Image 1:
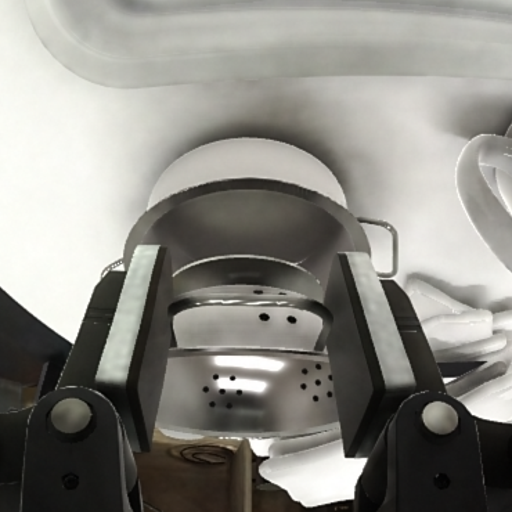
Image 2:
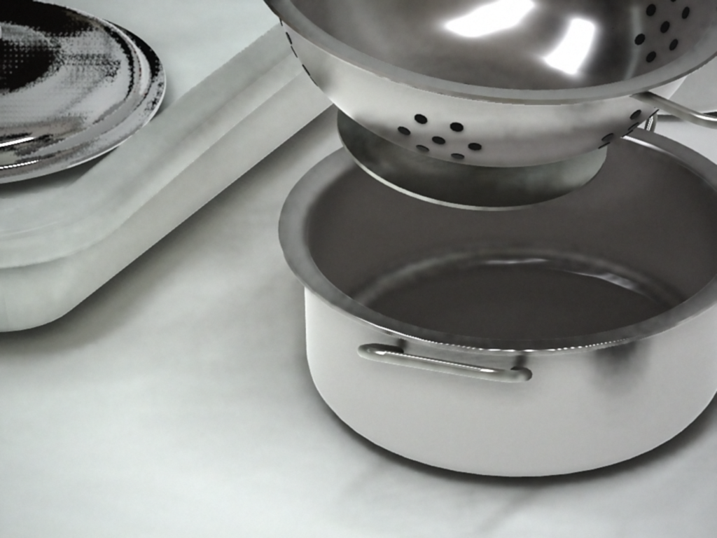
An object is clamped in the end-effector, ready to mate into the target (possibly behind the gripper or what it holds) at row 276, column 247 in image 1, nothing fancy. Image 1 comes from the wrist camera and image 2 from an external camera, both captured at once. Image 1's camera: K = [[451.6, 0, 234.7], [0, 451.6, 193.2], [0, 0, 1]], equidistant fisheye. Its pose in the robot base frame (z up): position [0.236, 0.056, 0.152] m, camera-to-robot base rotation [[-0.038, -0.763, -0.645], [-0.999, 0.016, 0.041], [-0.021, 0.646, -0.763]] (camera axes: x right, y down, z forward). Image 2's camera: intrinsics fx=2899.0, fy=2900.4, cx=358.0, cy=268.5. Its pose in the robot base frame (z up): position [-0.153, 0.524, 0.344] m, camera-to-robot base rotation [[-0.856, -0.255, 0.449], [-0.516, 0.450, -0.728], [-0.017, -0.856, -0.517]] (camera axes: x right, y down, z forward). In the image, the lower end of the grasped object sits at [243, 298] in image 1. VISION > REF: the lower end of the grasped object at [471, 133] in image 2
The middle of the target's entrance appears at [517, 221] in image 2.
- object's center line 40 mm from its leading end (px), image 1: [241, 407]
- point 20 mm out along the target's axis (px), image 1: [246, 318]
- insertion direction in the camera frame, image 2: [0.02, 0.86, 0.52]
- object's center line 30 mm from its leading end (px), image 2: [489, 9]

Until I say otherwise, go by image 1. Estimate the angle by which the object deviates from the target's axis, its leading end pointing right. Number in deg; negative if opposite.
0.3
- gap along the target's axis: 18.7 mm
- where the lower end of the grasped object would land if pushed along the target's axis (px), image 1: [244, 259]

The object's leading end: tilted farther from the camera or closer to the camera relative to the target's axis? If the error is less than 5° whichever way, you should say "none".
closer

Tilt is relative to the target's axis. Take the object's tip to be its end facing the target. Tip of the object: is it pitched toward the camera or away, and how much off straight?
Toward, 7.9°
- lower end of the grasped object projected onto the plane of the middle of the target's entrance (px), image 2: [471, 211]
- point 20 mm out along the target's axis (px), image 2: [518, 138]

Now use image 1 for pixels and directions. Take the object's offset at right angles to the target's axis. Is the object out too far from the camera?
No

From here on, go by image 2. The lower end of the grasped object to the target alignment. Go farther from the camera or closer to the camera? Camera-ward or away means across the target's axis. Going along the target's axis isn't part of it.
closer

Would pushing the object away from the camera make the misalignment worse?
Yes
